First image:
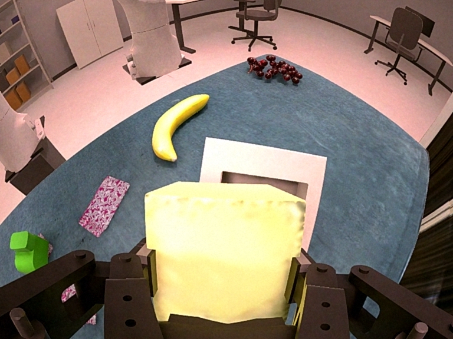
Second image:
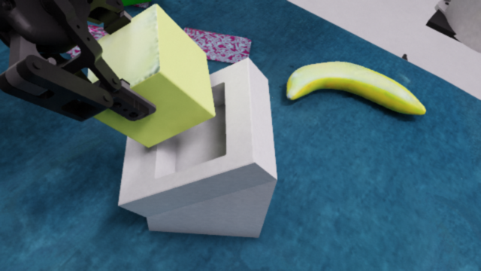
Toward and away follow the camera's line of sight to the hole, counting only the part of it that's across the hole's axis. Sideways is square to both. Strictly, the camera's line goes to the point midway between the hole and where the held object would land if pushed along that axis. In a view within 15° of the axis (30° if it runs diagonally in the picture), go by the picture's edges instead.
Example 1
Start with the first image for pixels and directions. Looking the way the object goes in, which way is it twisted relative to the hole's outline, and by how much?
Counterclockwise, 6°

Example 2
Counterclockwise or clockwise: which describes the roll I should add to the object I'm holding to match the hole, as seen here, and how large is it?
Clockwise, 6°.

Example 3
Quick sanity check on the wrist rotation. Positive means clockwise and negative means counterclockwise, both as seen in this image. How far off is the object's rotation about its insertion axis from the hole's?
-6°

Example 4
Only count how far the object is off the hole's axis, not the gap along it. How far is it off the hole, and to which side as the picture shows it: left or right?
30.2 mm to the left

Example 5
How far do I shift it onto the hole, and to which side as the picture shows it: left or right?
30.2 mm to the right

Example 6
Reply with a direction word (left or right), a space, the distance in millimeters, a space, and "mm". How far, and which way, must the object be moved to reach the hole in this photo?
right 30.2 mm

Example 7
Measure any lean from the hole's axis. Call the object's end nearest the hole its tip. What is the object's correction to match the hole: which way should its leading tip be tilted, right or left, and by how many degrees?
Right, 3 degrees

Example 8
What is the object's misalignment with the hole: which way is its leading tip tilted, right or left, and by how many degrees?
Left, 3 degrees
